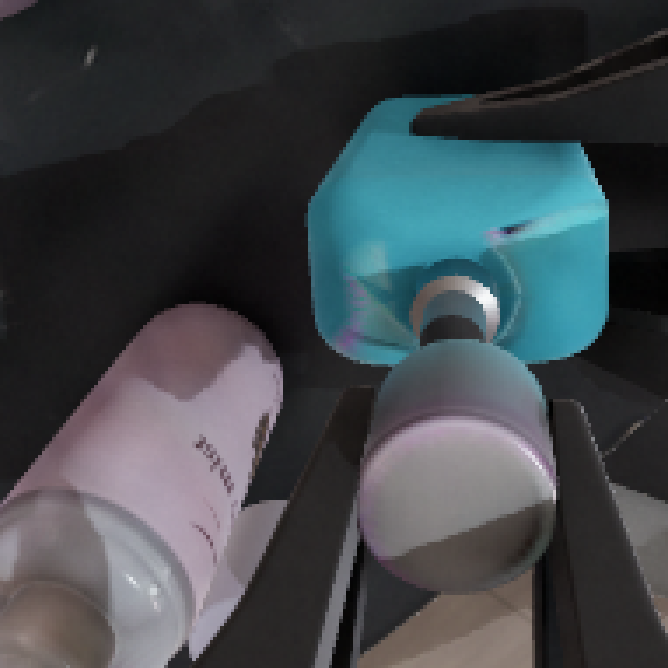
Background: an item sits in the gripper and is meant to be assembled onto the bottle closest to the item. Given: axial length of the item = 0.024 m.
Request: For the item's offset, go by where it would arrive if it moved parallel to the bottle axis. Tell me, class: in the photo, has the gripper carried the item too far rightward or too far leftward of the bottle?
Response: It has carried it too far rightward.
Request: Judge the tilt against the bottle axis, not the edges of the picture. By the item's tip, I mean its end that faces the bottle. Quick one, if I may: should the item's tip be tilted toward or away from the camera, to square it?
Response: Toward
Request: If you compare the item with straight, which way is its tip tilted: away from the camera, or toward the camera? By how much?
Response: Away from the camera, 5 degrees
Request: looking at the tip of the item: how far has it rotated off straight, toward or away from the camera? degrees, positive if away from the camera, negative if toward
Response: +5°
